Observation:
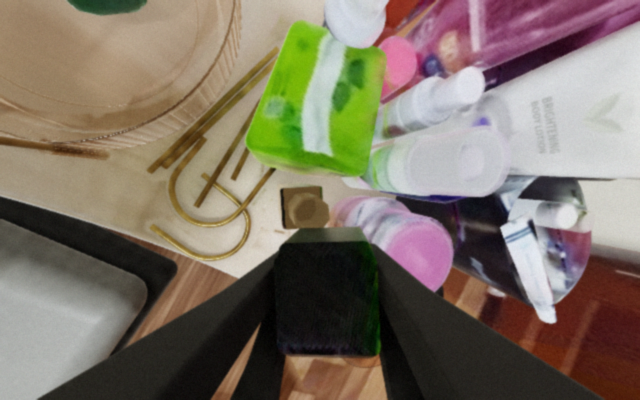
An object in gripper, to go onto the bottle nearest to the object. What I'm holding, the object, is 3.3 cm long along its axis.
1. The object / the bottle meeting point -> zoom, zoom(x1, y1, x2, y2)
zoom(230, 170, 430, 370)
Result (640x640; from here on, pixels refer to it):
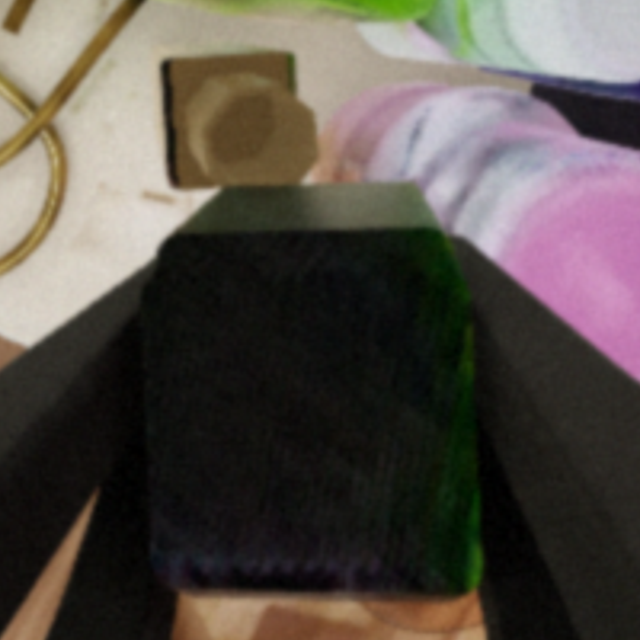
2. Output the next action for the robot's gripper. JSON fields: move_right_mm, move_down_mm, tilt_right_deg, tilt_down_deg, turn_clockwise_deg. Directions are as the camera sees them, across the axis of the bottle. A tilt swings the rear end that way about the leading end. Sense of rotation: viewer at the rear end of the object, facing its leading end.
{"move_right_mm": 0.7, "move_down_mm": -14.1, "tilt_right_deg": 20, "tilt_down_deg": 6, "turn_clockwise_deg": 0}
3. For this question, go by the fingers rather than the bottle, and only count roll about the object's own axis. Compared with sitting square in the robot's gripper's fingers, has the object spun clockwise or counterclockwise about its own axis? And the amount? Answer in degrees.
clockwise, 1°
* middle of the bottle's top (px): (262, 144)
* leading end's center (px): (321, 300)
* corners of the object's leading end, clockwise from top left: (214, 186), (421, 180), (431, 417), (223, 417)
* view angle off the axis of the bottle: 16°
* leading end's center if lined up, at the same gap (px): (326, 196)
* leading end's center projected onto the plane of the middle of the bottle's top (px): (259, 217)
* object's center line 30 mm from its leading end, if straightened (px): (426, 441)
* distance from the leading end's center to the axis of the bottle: 14 mm
